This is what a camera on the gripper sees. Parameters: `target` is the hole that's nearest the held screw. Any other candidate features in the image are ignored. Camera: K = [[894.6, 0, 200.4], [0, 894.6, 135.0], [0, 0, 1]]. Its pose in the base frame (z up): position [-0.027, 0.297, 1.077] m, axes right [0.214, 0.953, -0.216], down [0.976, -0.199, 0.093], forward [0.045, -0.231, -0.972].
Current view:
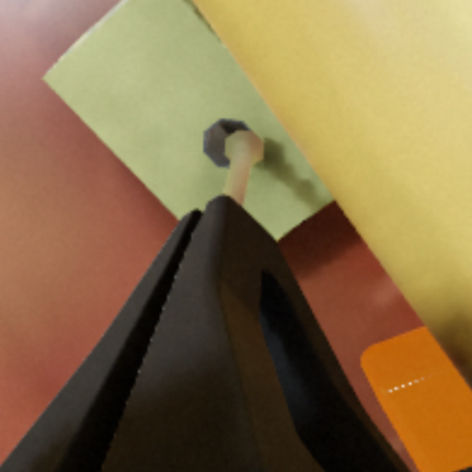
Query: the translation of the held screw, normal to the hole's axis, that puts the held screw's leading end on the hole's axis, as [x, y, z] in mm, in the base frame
[0.4, -3.5, -0.1]
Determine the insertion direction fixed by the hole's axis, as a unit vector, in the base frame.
[-0.31, 0.00, -0.95]
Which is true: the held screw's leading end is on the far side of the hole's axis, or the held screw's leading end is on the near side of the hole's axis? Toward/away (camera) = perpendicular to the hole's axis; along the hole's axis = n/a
near side
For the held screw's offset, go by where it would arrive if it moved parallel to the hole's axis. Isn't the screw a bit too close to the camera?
Yes
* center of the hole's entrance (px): [230, 144]
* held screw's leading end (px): [245, 145]
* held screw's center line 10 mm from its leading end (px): [239, 171]
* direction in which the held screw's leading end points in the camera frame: [0.15, -0.46, 0.87]
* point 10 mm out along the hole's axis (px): [224, 165]
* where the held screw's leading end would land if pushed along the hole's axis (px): [246, 138]
